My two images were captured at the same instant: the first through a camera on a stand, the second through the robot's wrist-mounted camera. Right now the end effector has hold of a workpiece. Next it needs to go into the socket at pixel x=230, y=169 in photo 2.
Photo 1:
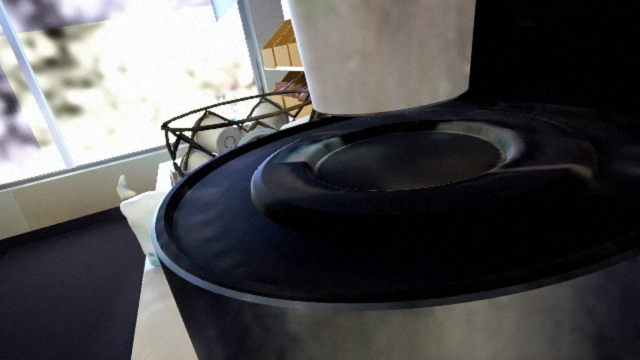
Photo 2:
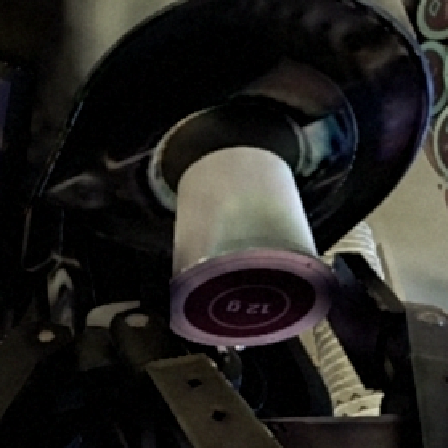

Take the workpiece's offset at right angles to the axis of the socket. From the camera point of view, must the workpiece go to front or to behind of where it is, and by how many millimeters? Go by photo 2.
To behind, 5.8 mm
